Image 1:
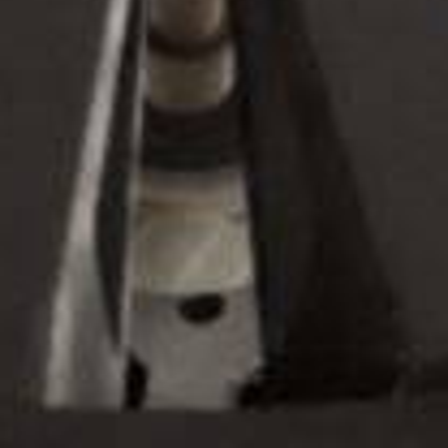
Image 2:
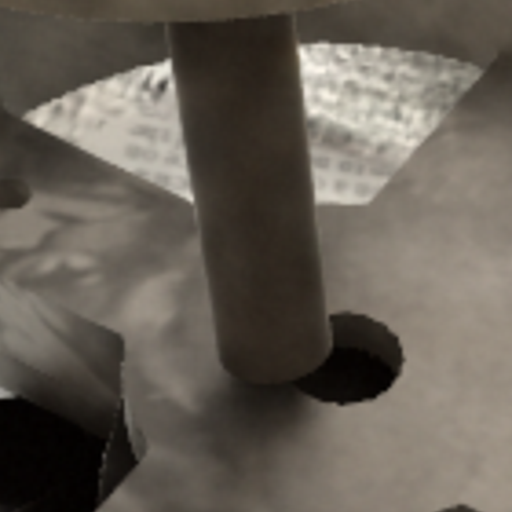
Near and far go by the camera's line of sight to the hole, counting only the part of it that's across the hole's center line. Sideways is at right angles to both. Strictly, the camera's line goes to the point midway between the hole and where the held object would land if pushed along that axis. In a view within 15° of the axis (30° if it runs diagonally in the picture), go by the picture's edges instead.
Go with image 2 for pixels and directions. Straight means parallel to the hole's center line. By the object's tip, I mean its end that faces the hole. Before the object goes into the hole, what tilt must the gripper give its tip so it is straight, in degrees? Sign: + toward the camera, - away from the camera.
-12°
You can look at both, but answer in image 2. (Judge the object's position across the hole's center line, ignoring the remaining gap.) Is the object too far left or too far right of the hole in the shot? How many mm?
Left, 4.8 mm
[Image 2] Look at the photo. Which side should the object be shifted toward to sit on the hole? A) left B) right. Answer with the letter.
B
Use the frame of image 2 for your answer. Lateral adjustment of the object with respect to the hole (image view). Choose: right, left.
Right
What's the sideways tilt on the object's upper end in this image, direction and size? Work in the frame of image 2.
Left, 6°
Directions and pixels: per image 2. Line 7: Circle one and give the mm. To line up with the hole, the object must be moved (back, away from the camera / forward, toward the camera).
Back, away from the camera, 0.8 mm
